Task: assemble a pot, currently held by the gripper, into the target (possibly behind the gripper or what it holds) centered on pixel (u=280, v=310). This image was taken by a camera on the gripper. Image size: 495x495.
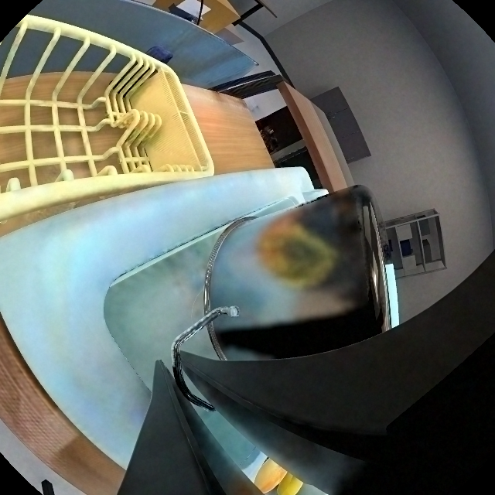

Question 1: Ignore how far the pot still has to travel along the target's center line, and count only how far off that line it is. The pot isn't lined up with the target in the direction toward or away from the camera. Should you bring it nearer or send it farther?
Farther

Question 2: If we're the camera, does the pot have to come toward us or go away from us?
away from us

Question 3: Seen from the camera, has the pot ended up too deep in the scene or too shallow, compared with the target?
Too shallow

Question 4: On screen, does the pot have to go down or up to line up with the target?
Down
